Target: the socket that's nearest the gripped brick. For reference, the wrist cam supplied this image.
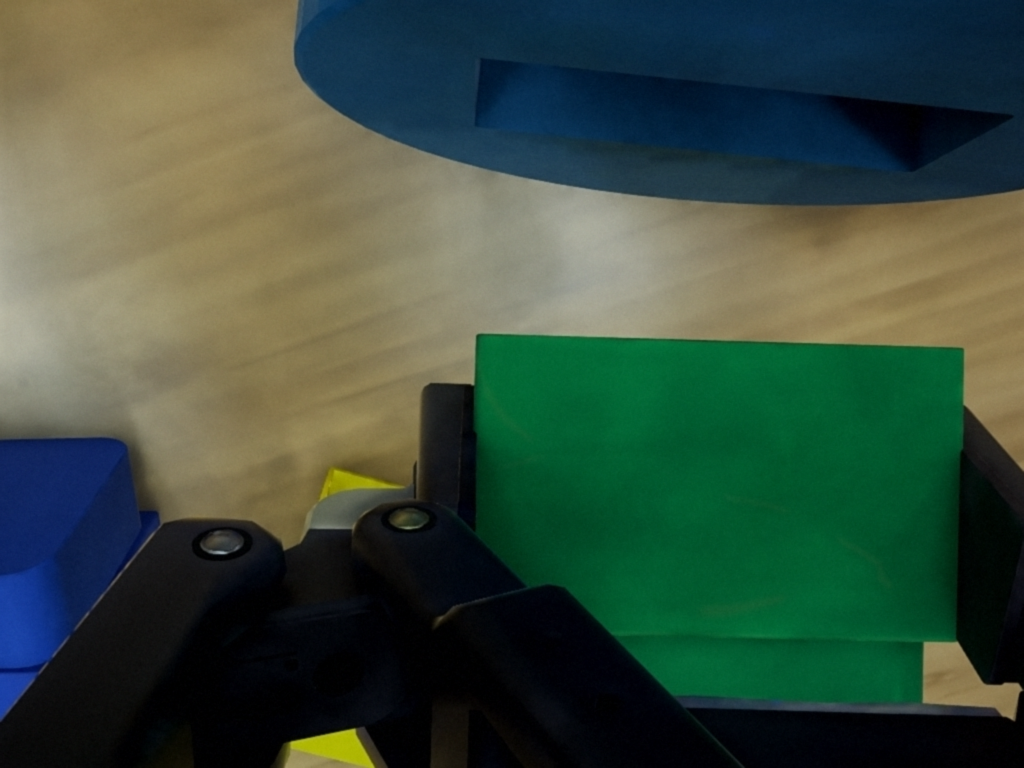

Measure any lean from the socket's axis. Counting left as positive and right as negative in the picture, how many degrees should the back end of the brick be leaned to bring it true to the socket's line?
3.9°

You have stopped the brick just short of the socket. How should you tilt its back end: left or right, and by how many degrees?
Left, 3.9°

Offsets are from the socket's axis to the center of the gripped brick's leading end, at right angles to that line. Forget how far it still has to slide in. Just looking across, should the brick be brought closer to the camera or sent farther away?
closer

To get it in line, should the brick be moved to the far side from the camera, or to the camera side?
To the camera side, 8.7 mm.

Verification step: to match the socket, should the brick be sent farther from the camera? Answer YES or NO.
NO
